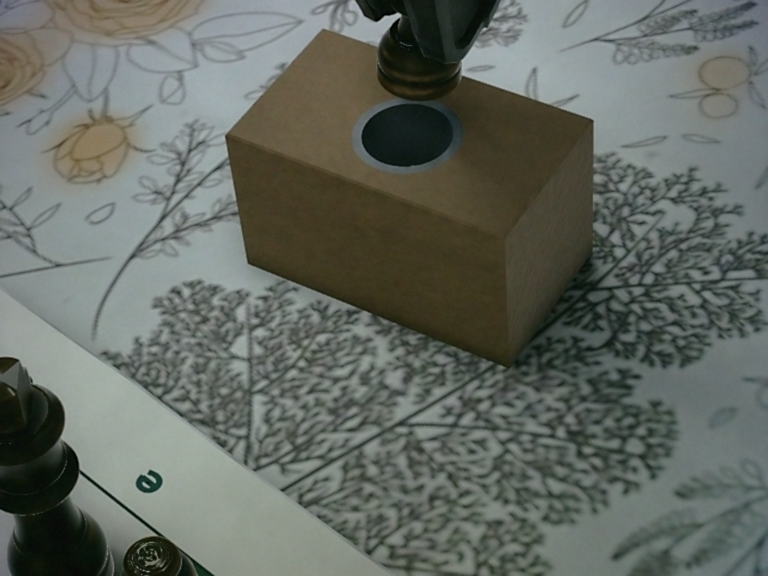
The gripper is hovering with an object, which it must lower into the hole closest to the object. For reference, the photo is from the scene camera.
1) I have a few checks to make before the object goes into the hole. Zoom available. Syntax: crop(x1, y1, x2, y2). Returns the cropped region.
crop(310, 30, 500, 220)
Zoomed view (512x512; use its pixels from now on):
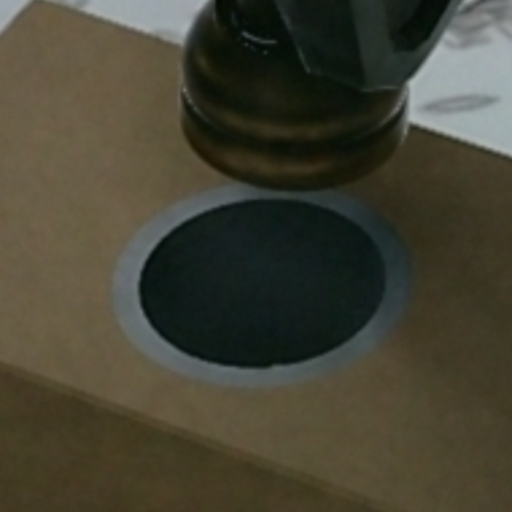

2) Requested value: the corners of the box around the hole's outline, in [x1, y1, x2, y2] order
[138, 199, 385, 367]

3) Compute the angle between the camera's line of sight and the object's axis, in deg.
48.9 degrees

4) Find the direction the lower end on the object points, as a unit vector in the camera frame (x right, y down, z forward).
[-0.02, 0.68, 0.74]

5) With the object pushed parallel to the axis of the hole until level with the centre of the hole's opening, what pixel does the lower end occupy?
[299, 208]

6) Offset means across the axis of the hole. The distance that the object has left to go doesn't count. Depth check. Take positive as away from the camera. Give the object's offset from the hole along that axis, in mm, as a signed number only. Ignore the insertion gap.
+7

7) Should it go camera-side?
Yes.

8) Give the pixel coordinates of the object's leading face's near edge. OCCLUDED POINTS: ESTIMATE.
[299, 195]

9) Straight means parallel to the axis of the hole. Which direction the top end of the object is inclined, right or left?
It is inclined to the right.

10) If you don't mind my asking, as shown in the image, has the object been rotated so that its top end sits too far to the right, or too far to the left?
Its top end sits 5.0° too far to the right.

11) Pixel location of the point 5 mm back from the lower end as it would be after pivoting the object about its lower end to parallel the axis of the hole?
[288, 63]

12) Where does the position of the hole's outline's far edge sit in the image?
[255, 199]

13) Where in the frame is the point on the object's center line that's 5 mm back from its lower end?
[295, 63]

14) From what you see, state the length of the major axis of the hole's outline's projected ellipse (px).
249 px

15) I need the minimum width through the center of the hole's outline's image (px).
169 px

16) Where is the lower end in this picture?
[292, 117]

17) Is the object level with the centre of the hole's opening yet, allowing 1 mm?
No

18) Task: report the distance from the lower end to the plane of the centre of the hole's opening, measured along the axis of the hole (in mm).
9 mm

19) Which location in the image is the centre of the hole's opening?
[262, 282]
